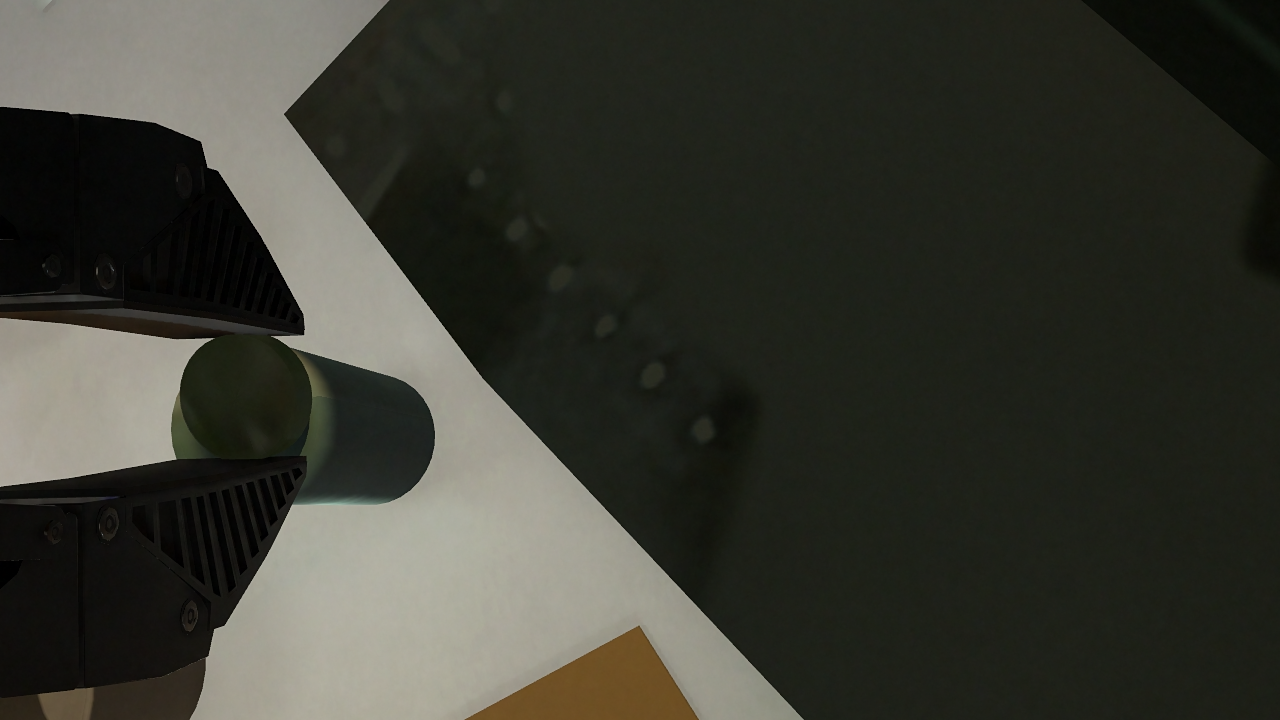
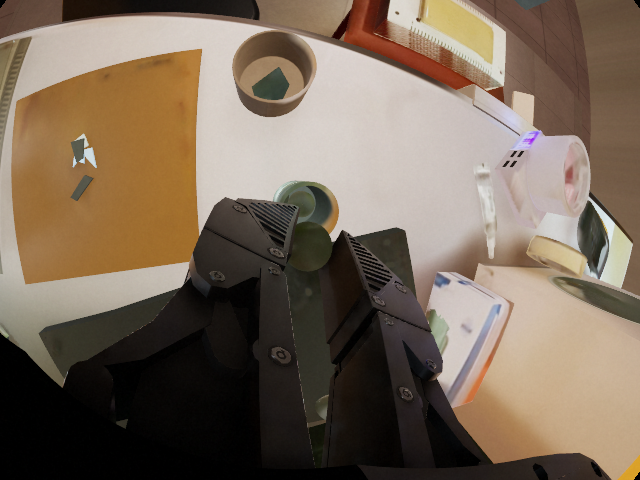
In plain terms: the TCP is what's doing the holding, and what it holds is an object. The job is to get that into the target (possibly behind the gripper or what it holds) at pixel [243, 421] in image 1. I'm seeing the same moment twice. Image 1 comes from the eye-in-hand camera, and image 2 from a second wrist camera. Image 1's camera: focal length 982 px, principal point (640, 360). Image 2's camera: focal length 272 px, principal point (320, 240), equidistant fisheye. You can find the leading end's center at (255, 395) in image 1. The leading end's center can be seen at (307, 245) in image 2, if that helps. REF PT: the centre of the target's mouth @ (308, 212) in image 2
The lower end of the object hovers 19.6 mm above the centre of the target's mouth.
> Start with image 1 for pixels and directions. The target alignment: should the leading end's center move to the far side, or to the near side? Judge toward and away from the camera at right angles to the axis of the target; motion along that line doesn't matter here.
Far side
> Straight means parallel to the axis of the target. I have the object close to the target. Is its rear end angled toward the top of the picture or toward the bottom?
Bottom
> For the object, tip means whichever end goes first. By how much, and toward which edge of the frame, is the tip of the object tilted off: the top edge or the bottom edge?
13.2° toward the top edge
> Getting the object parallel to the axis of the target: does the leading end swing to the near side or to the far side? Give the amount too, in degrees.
Near side, 2.4 degrees
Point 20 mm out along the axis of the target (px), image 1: (187, 413)
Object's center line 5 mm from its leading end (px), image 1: (241, 398)
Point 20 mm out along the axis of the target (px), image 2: (315, 217)
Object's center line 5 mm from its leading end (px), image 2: (307, 246)
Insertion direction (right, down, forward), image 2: [-0.21, -0.22, 0.95]
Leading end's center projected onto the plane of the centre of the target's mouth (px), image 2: (302, 237)
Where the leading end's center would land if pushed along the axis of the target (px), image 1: (305, 404)
